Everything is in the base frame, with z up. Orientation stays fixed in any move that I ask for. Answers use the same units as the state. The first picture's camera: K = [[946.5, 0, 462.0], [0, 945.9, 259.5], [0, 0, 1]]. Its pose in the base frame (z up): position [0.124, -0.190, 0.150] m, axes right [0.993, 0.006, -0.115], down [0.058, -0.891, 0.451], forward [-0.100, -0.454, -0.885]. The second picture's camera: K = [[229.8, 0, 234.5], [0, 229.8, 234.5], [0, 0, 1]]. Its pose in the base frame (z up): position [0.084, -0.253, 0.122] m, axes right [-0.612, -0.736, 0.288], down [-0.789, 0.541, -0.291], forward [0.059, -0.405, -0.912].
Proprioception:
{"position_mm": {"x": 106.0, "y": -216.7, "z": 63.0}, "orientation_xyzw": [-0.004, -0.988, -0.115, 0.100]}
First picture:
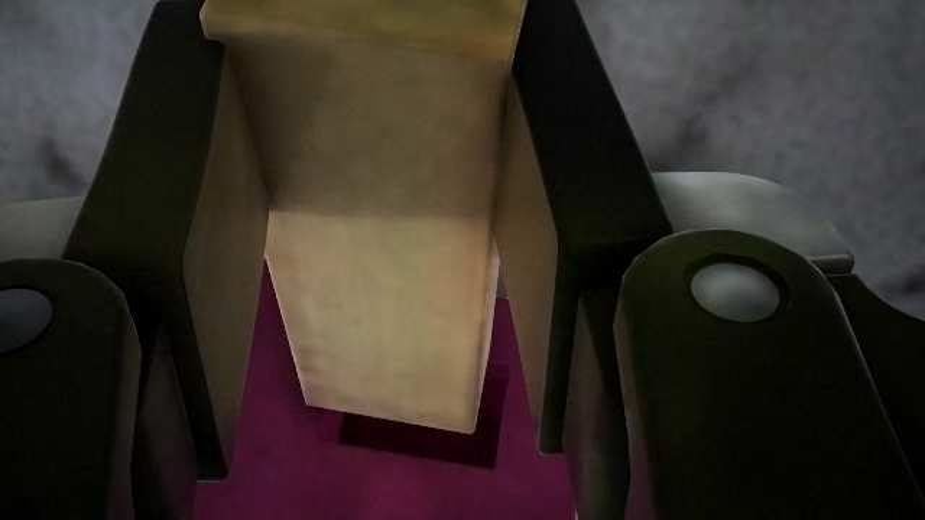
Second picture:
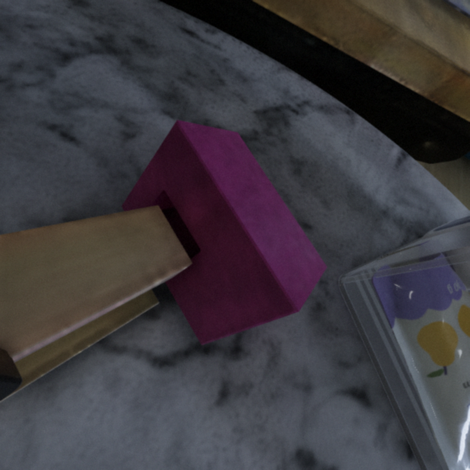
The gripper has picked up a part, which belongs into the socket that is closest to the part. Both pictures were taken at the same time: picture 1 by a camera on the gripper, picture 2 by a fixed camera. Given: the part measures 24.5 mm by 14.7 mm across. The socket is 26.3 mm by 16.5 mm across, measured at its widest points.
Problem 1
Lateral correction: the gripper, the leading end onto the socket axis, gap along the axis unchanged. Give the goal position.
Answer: {"x": 108.8, "y": -218.3, "z": 65.2}
